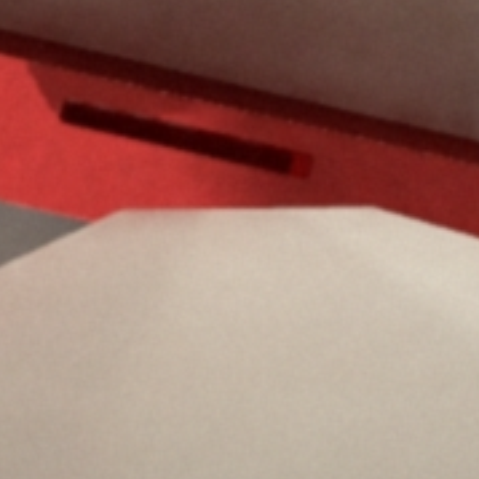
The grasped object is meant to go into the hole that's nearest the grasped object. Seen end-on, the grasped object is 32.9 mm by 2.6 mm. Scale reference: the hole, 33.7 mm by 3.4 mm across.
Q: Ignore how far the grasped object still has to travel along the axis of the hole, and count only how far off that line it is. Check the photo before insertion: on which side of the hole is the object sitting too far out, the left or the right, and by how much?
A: The right, 7.1 mm

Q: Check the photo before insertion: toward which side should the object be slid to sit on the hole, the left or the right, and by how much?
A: The left, 7.1 mm

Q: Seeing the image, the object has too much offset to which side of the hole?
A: The right

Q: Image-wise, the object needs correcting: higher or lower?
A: Higher

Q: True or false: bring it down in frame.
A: False

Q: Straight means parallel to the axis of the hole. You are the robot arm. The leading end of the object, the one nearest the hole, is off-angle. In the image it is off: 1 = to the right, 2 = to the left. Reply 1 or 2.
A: 1

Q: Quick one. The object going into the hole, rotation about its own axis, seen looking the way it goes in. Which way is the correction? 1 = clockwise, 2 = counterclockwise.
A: 1
